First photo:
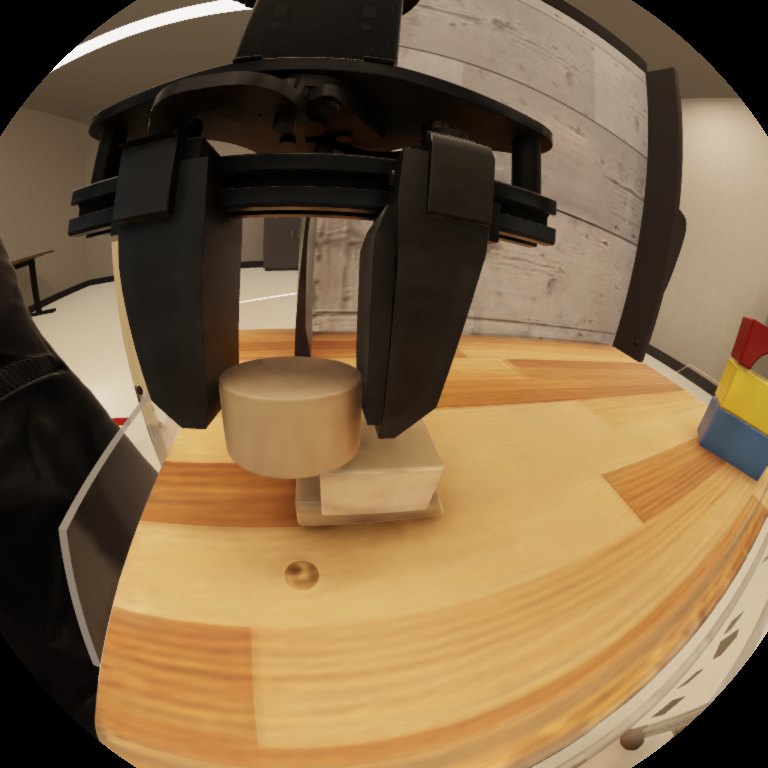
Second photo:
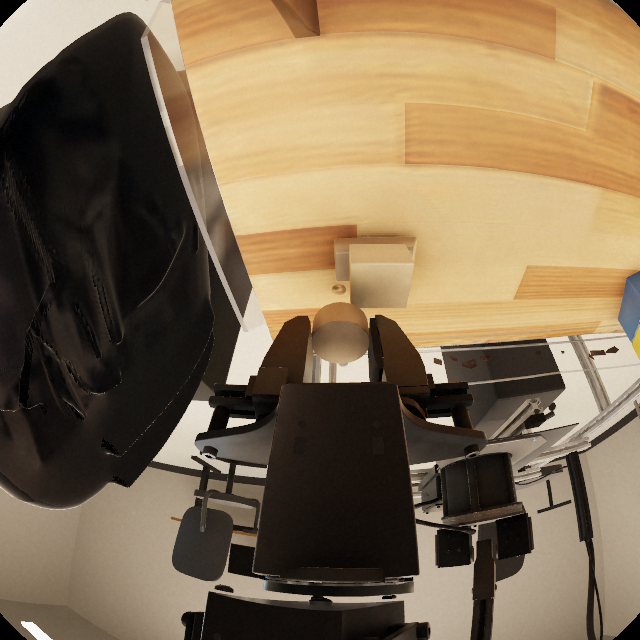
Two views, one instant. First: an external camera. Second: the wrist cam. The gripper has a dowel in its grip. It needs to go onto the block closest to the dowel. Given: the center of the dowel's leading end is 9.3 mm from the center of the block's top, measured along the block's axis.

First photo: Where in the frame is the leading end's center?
[293, 441]

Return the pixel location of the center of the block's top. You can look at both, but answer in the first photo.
[375, 431]

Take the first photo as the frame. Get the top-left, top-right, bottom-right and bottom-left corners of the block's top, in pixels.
[320, 402], [416, 401], [445, 467], [318, 472]

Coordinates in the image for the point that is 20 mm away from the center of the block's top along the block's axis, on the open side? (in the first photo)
[382, 362]

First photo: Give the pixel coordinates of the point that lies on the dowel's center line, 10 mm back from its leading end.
[291, 395]

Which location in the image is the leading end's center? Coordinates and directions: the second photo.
[340, 324]

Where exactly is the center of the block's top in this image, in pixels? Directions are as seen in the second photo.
[380, 287]

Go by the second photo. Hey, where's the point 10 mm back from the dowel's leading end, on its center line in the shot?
[340, 337]

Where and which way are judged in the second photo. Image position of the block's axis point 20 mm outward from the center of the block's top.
[385, 319]

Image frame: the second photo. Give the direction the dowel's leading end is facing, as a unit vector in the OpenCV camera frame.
[0.05, -0.62, 0.78]

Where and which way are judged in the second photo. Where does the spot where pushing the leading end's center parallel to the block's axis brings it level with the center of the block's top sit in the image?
[340, 310]

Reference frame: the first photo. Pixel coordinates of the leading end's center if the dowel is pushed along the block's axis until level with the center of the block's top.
[296, 474]

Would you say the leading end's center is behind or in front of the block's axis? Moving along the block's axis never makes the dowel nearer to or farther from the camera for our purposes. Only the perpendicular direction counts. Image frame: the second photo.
behind

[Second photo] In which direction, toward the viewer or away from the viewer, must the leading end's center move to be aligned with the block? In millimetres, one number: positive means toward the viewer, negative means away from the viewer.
13.8

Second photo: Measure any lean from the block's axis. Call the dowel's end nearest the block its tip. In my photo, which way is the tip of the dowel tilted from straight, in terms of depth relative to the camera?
Away from the camera

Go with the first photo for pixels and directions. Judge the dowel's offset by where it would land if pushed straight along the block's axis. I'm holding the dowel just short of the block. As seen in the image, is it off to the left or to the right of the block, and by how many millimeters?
To the left, 18.8 mm

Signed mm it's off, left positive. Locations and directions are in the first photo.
18.8 mm
